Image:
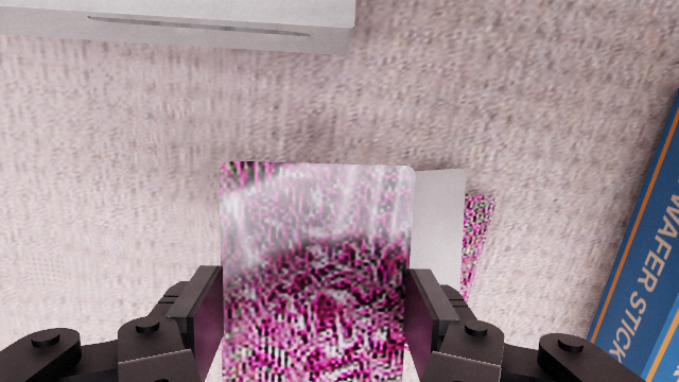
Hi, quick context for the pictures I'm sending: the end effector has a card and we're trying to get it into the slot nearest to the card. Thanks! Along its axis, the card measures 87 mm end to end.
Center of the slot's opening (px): [201, 26]
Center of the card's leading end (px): [318, 163]
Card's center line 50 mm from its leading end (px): [315, 322]
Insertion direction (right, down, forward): [0.05, -1.00, 0.02]
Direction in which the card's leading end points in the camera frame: [0.03, -0.98, -0.20]
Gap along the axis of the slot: 35.0 mm
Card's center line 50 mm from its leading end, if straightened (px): [309, 336]
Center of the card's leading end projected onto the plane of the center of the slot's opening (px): [324, 43]
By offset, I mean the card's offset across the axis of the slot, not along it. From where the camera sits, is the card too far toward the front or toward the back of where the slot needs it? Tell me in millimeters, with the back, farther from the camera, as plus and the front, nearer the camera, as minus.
+3.3 mm
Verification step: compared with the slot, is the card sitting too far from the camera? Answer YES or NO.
YES
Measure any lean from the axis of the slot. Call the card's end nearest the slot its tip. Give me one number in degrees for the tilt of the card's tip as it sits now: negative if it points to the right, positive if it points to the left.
+3.2°
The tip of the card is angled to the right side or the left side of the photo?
It is angled to the left side.
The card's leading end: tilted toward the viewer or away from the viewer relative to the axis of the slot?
Toward
